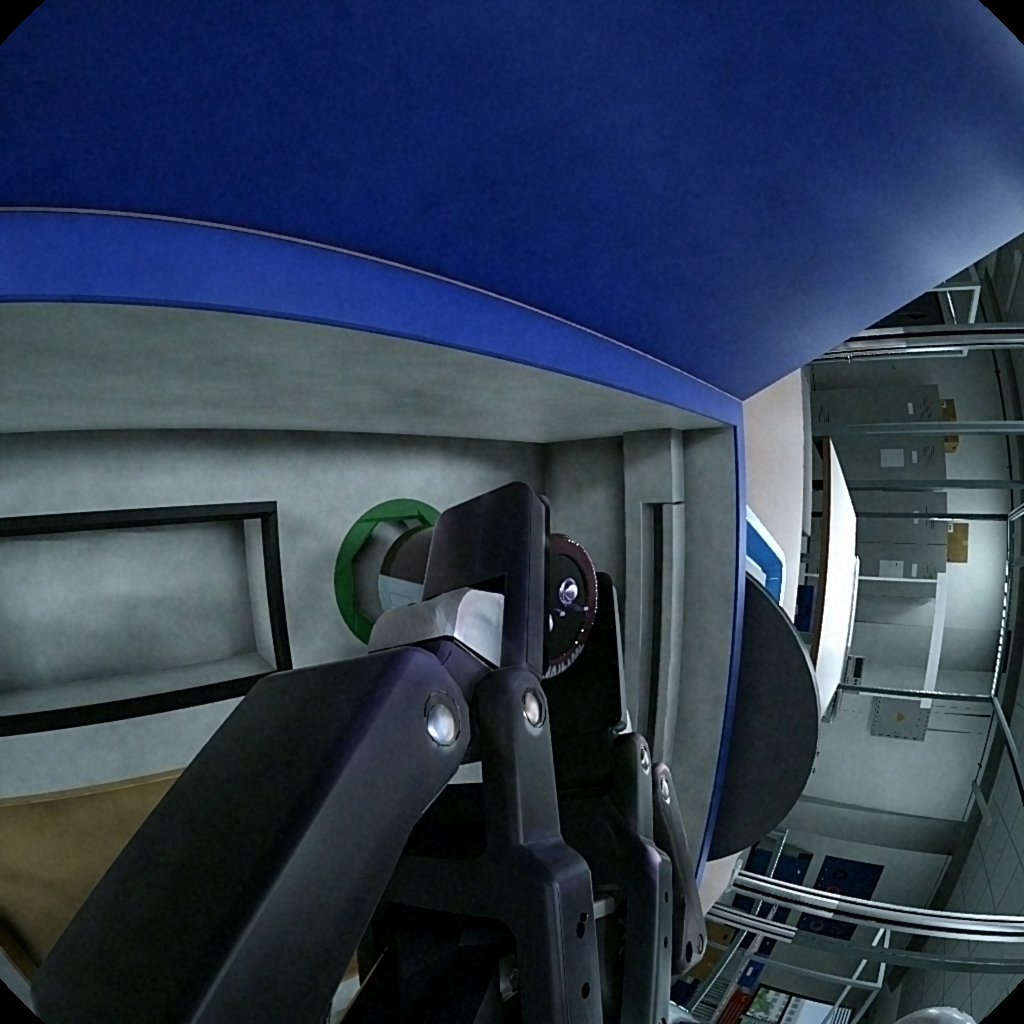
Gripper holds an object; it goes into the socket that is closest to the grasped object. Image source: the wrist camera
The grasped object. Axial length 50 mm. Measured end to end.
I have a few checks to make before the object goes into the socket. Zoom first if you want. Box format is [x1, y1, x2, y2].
[240, 420, 610, 790]
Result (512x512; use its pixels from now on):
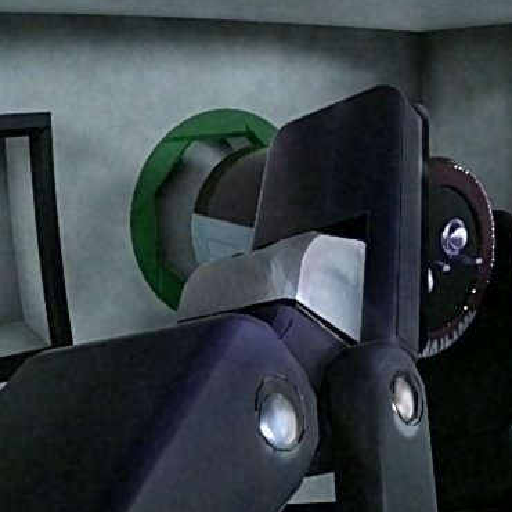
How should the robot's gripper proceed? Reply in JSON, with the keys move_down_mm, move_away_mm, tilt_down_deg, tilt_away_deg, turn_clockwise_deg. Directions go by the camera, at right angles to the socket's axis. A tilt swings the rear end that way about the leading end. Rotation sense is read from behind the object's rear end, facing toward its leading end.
{"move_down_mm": 0.2, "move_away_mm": -1.8, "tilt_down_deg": 0, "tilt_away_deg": 0, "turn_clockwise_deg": 0}
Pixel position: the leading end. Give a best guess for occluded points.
[254, 221]
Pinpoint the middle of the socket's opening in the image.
[227, 216]
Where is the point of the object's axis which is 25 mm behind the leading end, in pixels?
[341, 240]
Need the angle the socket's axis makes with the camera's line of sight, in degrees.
34
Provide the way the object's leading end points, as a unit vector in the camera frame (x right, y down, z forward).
[-0.72, -0.02, 0.70]
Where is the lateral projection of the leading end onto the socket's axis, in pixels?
[247, 221]
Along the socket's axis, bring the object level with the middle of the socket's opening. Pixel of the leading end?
[235, 217]
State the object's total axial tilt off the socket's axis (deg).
0
